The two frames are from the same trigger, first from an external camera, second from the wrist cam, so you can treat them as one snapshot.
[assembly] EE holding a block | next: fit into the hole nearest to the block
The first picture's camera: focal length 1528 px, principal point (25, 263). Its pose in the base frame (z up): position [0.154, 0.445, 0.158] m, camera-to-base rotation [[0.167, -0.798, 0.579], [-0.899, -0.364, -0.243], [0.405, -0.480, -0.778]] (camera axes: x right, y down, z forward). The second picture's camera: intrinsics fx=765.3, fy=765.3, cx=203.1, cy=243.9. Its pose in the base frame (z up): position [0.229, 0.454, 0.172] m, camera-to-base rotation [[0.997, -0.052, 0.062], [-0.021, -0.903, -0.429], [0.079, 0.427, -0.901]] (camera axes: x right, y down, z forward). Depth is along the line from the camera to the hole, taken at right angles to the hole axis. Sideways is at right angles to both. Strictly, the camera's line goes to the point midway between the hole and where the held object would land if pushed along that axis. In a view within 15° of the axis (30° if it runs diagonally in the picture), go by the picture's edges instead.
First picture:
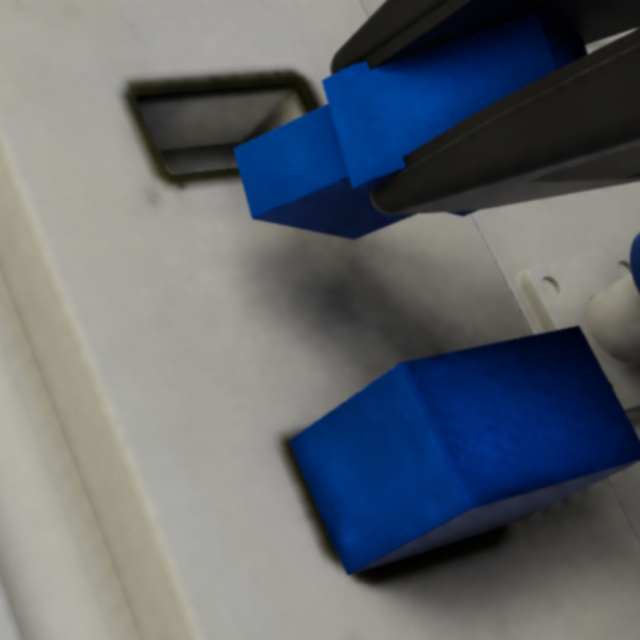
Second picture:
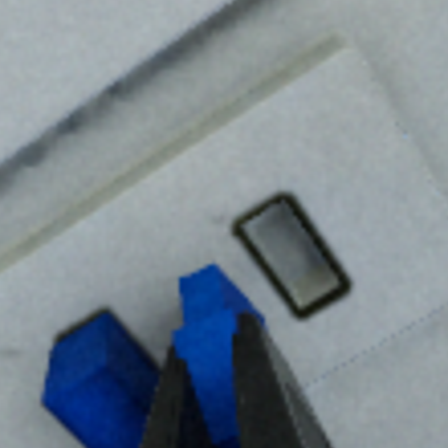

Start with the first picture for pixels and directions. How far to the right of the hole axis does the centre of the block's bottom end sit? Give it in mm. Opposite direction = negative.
8.3

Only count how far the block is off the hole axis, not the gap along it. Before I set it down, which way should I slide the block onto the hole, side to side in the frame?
Left

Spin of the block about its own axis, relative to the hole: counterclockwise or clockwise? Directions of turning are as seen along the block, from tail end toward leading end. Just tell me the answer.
clockwise

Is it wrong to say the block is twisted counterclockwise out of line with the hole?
Yes

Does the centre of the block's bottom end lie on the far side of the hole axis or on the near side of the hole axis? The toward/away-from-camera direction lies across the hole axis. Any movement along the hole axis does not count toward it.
near side

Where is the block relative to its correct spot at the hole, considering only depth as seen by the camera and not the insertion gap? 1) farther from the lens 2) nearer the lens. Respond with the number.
2

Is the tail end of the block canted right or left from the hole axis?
right

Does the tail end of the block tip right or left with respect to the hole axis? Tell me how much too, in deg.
18° right

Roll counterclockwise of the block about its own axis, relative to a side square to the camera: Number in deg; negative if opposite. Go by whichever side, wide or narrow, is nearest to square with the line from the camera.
-18

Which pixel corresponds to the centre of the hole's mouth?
(237, 126)

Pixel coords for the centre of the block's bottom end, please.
(296, 196)

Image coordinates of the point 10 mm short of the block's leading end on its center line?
(397, 151)

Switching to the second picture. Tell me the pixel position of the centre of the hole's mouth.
(293, 258)

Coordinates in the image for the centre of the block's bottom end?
(222, 298)

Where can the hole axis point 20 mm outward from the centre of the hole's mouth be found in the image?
(319, 319)

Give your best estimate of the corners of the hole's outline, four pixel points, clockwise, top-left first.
(239, 227), (284, 198), (344, 287), (301, 313)

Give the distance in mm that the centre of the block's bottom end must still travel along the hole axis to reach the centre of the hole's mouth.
7.9 mm

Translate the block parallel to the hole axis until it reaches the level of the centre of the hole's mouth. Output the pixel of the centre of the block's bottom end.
(218, 275)

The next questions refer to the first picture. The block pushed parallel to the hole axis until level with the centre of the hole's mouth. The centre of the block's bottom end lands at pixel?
(249, 241)
